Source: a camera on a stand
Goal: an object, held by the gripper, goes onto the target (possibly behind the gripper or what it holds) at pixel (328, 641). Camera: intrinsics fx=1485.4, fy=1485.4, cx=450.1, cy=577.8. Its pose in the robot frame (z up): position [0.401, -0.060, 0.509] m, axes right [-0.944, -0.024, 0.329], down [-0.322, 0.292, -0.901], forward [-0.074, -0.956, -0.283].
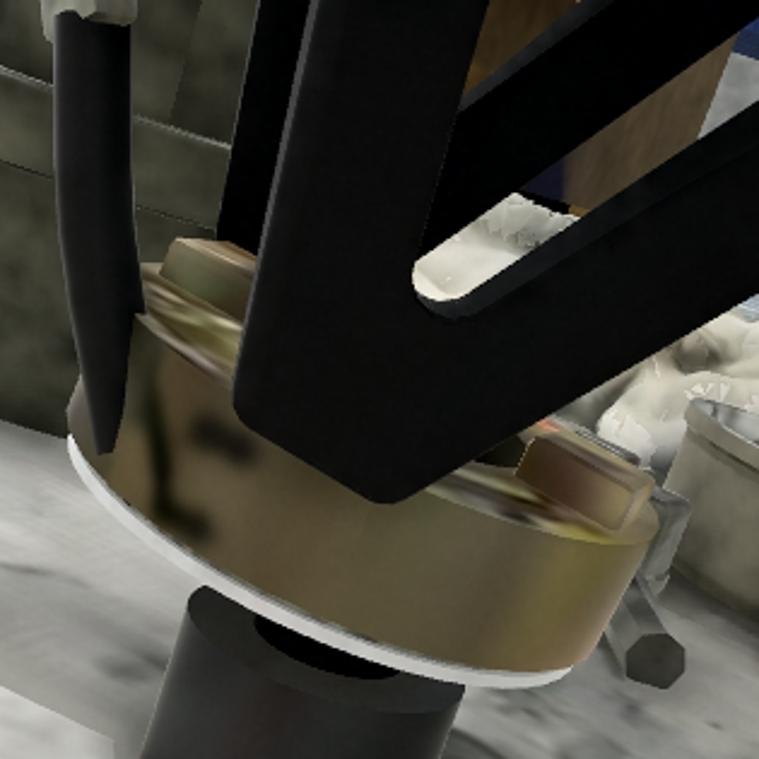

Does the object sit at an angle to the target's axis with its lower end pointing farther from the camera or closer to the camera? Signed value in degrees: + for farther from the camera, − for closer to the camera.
2.0
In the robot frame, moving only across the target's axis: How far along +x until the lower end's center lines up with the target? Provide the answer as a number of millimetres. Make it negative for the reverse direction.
-2.8
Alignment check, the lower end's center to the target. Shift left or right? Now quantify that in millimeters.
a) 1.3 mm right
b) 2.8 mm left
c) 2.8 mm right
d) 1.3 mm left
c
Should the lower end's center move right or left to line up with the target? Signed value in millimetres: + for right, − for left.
2.8
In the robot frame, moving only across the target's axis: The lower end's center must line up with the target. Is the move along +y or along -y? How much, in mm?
11.1 mm +y
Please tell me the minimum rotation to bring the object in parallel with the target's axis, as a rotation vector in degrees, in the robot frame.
[2, 6, 0]
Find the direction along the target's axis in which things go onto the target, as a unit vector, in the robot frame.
[0.00, 0.00, -1.00]
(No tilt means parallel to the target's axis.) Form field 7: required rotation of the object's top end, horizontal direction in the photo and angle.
Left, 6.1°
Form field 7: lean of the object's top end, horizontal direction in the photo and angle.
Right, 6.1°
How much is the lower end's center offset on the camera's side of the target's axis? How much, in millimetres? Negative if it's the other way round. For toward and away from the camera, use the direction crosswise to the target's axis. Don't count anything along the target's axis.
-11.1
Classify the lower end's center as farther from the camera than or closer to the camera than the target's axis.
Farther
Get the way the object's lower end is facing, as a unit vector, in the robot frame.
[0.11, -0.03, -0.99]
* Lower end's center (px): (332, 534)
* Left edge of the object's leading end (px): (79, 418)
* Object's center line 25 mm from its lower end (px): (444, 296)
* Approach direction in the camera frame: [-0.33, 0.90, 0.28]
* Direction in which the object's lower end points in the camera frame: [-0.43, 0.85, 0.31]
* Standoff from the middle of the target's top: 6.4 mm
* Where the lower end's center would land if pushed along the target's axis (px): (312, 594)
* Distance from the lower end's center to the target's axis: 11.5 mm
